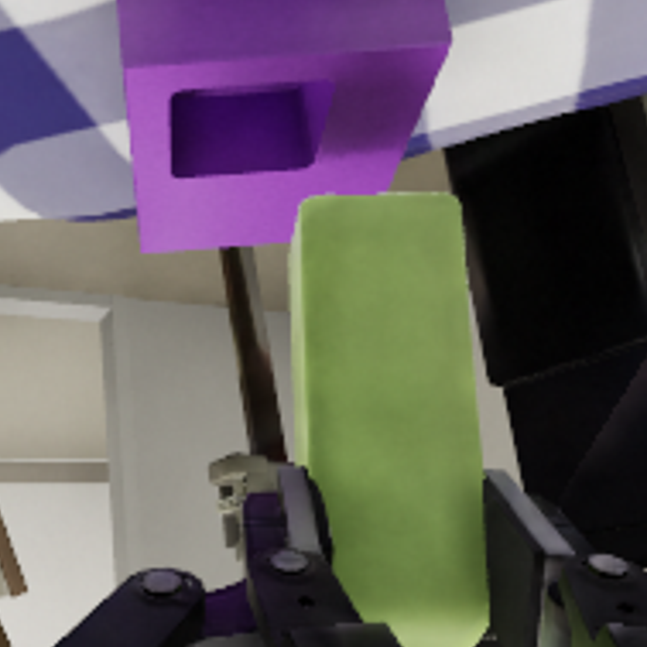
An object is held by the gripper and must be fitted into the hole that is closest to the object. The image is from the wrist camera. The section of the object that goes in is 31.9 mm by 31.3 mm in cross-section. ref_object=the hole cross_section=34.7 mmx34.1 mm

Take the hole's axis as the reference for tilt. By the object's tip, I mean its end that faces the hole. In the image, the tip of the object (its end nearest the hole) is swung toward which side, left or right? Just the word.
right
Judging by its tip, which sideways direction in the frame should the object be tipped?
Left
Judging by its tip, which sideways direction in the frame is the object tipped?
Right
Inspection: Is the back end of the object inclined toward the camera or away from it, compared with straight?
The back end is inclined 4.4° away from the camera.
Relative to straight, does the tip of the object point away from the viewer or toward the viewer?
toward
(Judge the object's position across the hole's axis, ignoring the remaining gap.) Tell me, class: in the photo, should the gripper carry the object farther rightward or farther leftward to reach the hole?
It should carry it farther leftward.
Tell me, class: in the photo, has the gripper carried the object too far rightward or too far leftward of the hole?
It has carried it too far rightward.
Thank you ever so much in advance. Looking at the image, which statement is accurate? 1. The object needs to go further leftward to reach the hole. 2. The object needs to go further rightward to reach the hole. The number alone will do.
1
